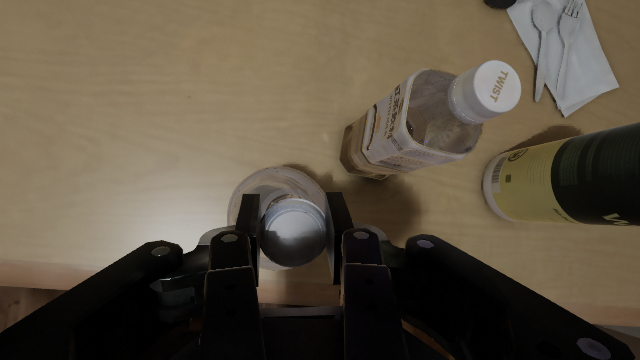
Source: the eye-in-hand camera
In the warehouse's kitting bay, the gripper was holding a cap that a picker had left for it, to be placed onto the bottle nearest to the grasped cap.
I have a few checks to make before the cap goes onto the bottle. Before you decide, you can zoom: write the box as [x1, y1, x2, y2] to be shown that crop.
[230, 160, 350, 280]
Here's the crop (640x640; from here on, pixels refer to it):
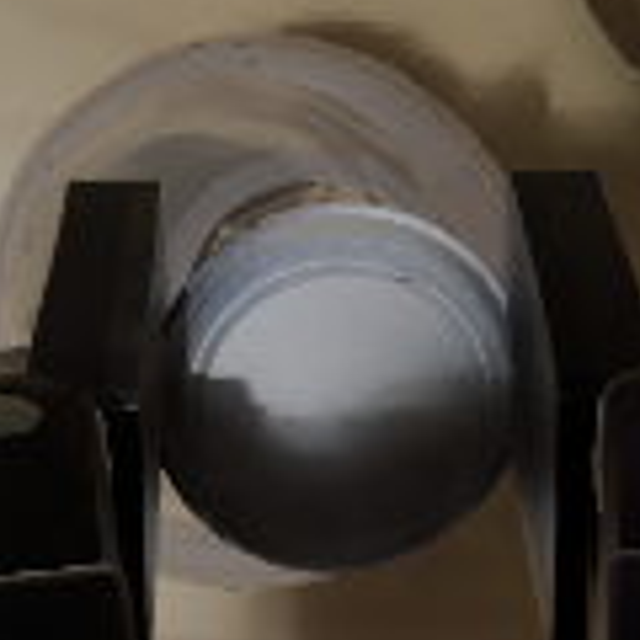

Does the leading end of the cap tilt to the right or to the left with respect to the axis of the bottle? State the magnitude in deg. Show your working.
Leading end at (340, 380)
10 mm back along its center line: (344, 399)
If it were straight, that would be at (358, 386)
The difference has a component of 14.0 px to the left
At about 13.37 px/mm, that's 14.0 / 13.37 = 1.0 mm
Its rear end leans asin(1.0 / 10) = 6° that way, so its leading end points to the right
Final answer: right, 6°

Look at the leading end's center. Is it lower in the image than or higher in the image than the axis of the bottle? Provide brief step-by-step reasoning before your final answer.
Leading end at (340, 380), bottle at (319, 314)
Gap along the axis ≈ 31.1 mm
Pushed straight on, it lands at (294, 364)
Its miss has a component of 50.3 px toward the bottom of the picture
Scale that way ≈ 10.62 px/mm
Offset = 50.3 / 10.62 = 4.7 mm
Final answer: lower
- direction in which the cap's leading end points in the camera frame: [-0.10, 0.00, 0.99]
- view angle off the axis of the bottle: 7°
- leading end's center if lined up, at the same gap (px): (369, 320)
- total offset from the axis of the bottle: 5.3 mm
